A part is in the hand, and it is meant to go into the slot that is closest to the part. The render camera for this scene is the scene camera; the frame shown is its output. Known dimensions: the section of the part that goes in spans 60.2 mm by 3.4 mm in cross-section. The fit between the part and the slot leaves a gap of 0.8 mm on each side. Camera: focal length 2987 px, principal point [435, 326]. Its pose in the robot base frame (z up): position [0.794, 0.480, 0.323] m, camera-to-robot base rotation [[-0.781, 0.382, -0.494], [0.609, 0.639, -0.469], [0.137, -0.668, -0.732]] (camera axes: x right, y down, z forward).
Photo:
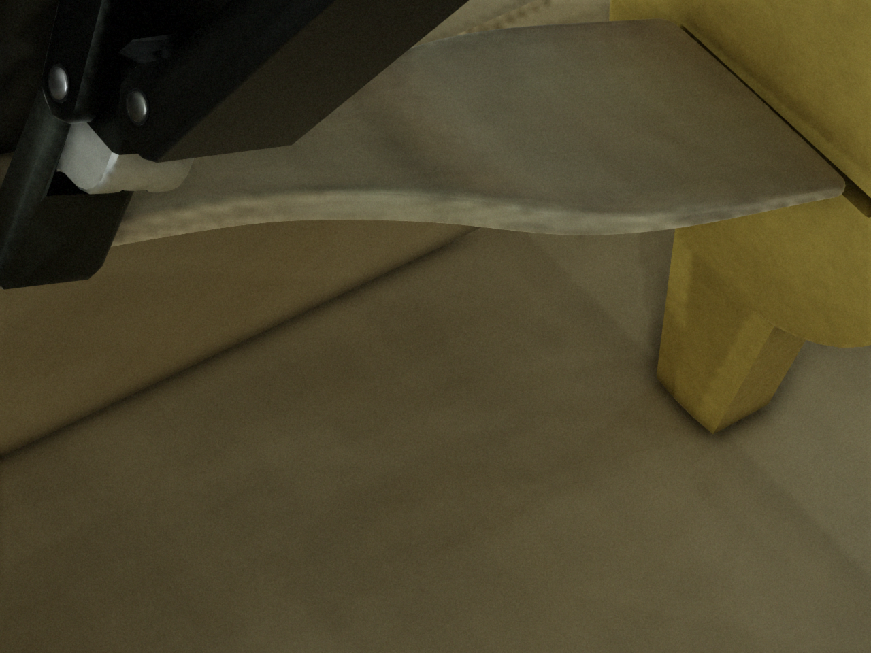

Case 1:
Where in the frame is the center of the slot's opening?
[771, 118]

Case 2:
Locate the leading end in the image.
[759, 103]

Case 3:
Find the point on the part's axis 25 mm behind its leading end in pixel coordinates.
[672, 115]

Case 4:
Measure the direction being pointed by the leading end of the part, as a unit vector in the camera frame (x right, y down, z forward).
[0.76, -0.14, 0.64]

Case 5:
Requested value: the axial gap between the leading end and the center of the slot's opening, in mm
6 mm

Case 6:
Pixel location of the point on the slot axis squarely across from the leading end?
[749, 129]

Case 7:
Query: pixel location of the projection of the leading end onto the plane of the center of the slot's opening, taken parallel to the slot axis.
[781, 92]

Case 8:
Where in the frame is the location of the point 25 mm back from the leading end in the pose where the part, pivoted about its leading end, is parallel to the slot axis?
[667, 146]

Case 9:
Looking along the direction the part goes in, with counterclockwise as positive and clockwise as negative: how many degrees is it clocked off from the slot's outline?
3°

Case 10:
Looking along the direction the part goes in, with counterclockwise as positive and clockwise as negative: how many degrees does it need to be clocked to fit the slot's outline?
-3°

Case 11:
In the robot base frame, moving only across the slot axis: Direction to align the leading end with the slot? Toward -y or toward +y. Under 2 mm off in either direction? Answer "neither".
neither

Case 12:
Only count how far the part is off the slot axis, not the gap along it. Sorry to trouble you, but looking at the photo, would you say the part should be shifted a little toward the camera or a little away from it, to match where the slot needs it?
away

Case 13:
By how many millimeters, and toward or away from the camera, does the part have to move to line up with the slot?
7 mm away from the camera.

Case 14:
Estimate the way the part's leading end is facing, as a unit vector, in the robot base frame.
[-0.96, 0.07, -0.27]

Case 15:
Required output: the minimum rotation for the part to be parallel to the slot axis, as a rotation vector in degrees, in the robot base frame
[0, 15, 4]

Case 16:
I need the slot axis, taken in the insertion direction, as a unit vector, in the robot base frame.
[-1.00, 0.00, 0.00]

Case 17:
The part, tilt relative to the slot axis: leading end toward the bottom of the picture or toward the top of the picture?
down

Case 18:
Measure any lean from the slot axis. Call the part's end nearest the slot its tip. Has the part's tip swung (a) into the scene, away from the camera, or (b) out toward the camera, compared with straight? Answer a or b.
a
